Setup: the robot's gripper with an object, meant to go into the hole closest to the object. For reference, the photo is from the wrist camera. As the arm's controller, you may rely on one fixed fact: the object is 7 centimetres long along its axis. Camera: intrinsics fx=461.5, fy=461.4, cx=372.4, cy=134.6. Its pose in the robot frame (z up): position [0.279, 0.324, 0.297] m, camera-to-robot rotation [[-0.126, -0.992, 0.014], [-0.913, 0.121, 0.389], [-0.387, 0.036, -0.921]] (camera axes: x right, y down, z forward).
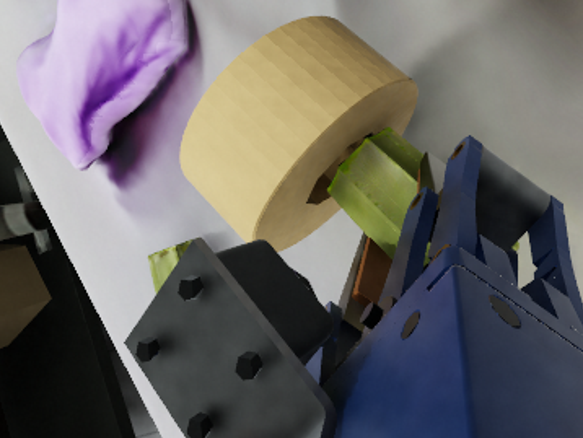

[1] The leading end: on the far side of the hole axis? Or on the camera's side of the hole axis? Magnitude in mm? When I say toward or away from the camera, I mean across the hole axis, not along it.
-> Can't tell exactly from this view: probably between 11.0 mm to the camera's side and 0.0 mm. I'd look again from closer, or from another side.
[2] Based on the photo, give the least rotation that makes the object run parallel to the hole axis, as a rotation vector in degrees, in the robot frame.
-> [2, -2, 0]
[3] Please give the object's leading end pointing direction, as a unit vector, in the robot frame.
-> [0.73, 0.68, -0.05]
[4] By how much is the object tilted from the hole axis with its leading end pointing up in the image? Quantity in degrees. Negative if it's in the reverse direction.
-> 1.4
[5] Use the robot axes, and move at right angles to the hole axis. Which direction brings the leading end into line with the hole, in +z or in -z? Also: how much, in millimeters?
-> 0.5 mm -z
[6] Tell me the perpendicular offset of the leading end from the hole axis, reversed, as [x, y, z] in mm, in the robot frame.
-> [-6.1, 6.4, -0.5]
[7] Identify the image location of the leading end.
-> [360, 161]
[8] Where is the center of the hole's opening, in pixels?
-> [343, 171]
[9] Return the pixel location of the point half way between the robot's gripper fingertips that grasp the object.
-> [415, 208]
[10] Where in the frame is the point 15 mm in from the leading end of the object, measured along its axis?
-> [384, 184]
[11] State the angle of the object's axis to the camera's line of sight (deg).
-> 72.2
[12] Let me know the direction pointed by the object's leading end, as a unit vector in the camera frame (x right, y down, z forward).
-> [-0.70, -0.64, 0.32]
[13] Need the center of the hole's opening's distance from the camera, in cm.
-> 20.4 cm
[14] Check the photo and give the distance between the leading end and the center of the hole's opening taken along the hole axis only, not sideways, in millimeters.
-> 3.6
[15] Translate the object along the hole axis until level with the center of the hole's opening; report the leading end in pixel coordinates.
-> [354, 155]
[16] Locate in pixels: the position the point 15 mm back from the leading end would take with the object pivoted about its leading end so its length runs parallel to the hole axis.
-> [385, 184]
